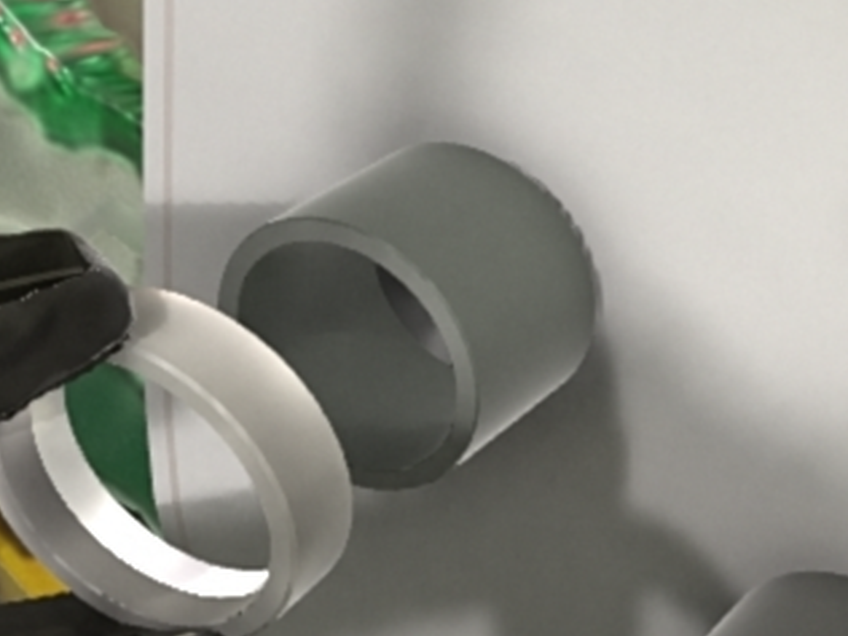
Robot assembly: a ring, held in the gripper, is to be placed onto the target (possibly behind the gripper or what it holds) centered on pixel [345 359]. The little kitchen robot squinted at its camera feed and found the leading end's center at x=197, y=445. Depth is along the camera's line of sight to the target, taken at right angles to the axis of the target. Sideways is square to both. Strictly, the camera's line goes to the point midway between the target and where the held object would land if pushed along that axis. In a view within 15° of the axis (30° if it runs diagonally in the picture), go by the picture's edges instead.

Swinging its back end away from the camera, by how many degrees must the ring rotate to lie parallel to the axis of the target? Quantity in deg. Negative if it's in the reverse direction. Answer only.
-2
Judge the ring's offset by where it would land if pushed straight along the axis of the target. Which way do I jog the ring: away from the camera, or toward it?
away
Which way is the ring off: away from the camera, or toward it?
toward
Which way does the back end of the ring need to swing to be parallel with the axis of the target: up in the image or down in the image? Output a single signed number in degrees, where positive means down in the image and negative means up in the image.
-3
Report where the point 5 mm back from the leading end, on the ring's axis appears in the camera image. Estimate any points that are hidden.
x=156, y=476
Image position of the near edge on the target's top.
x=440, y=296
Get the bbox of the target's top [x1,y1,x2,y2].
[214, 216, 478, 493]
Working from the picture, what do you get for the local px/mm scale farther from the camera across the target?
8.5
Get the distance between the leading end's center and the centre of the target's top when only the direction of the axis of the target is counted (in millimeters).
32.0
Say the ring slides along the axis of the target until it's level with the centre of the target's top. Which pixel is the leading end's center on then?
x=426, y=294
